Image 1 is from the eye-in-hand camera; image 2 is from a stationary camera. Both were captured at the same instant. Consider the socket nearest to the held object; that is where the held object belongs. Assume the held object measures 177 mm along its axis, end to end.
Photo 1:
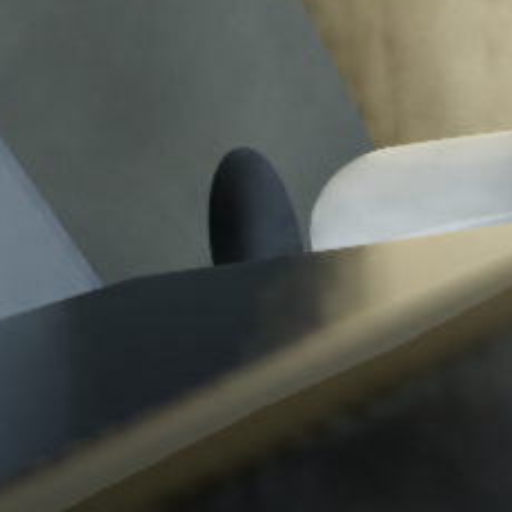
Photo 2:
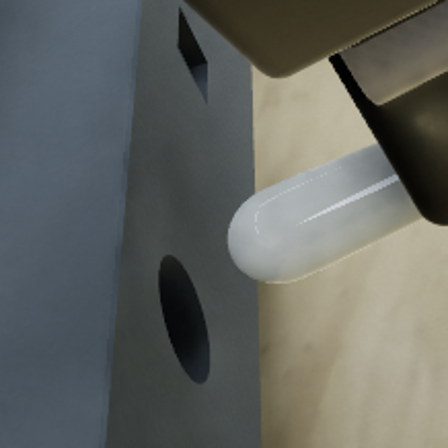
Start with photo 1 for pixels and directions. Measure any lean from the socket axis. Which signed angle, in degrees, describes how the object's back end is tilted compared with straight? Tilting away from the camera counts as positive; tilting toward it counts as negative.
-8°

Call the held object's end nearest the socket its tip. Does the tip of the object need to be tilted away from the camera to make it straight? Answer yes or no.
no

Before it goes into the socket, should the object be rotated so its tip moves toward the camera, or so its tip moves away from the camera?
It should be rotated so its tip moves toward the camera.

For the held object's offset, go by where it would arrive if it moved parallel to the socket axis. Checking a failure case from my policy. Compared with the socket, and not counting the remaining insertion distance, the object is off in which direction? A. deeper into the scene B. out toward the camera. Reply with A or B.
B

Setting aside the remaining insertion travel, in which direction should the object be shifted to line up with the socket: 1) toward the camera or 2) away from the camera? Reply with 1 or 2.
2

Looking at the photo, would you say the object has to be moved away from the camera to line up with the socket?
Yes
